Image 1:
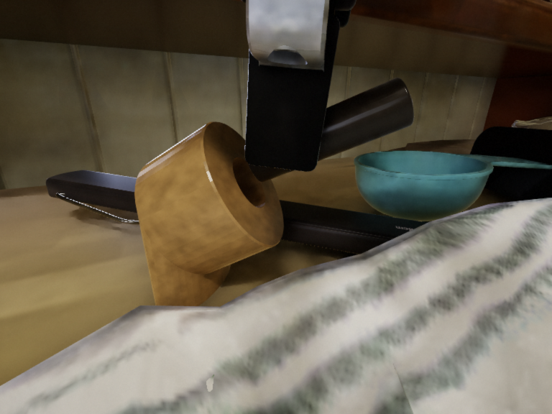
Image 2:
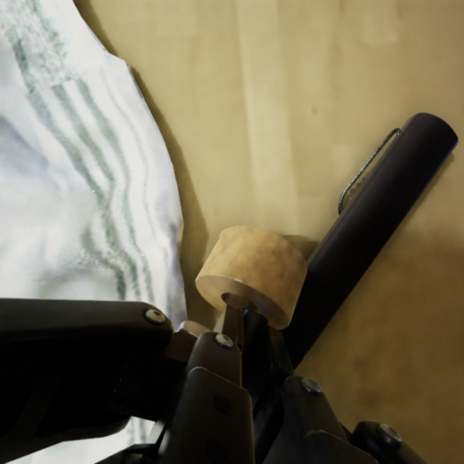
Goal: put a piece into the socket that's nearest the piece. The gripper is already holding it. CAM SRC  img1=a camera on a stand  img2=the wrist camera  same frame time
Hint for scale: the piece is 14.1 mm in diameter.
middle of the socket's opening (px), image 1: (250,182)
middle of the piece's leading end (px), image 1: (252,163)
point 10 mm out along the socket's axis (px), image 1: (276,168)
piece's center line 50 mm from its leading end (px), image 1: (406,100)
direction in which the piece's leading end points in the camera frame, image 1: [-0.91, 0.32, 0.28]
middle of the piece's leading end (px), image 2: (254,313)
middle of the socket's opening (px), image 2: (240,304)
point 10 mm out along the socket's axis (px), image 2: (230,325)
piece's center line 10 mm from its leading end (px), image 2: (244,336)
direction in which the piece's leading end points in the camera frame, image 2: [0.41, -0.80, 0.43]
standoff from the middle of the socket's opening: 2 mm
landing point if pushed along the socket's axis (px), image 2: (255,309)
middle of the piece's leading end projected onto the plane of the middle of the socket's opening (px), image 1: (248,166)
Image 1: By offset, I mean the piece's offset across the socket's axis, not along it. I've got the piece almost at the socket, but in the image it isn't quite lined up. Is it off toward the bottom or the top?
top
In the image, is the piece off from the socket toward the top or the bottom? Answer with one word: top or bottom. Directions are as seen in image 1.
top
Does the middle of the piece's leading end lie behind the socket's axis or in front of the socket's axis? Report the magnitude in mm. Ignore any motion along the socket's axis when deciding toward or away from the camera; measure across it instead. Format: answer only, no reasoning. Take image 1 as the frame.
behind, 6 mm
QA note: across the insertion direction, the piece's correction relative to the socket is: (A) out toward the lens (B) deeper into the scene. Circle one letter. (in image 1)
A
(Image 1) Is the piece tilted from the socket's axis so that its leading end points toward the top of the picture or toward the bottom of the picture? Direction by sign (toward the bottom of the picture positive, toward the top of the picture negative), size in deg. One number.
-6
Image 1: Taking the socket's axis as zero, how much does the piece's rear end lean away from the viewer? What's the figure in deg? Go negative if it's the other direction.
+2
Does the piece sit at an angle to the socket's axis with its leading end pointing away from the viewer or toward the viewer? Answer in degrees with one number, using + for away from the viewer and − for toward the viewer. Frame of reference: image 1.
-2
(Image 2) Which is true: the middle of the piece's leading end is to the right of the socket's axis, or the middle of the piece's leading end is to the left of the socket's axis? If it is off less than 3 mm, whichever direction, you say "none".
right
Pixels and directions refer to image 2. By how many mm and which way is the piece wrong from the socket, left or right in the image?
7 mm right
